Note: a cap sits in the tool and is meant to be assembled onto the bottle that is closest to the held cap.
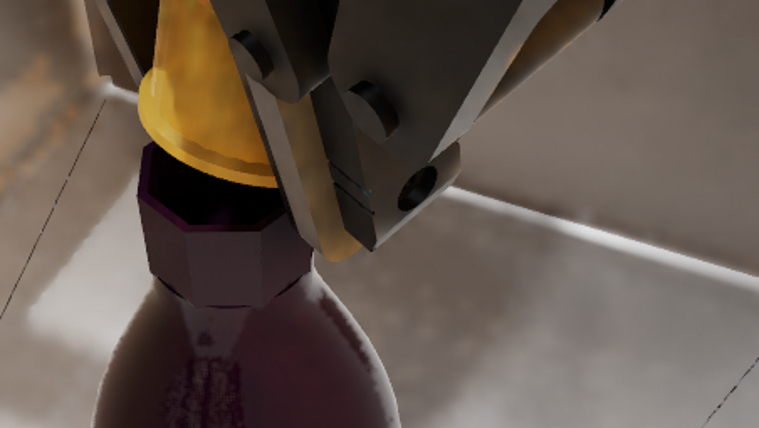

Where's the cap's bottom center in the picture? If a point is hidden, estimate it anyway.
(256, 116)

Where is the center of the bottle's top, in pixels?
(224, 169)

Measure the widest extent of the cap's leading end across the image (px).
237 px

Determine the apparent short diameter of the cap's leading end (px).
125 px

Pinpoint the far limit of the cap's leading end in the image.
(248, 57)

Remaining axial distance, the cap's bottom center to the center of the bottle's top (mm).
6 mm

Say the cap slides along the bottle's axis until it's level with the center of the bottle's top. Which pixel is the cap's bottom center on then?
(258, 151)

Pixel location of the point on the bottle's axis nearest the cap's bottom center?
(222, 135)

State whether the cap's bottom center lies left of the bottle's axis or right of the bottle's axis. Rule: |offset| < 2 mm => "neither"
right

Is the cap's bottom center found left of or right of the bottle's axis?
right

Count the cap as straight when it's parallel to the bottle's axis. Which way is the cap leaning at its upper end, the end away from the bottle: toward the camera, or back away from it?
Back away from it

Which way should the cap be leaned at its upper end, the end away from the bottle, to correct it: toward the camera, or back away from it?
Toward the camera

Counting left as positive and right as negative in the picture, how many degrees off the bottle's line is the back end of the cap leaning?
-12°

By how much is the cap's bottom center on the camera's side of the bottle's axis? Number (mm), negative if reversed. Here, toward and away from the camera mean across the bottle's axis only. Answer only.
-3
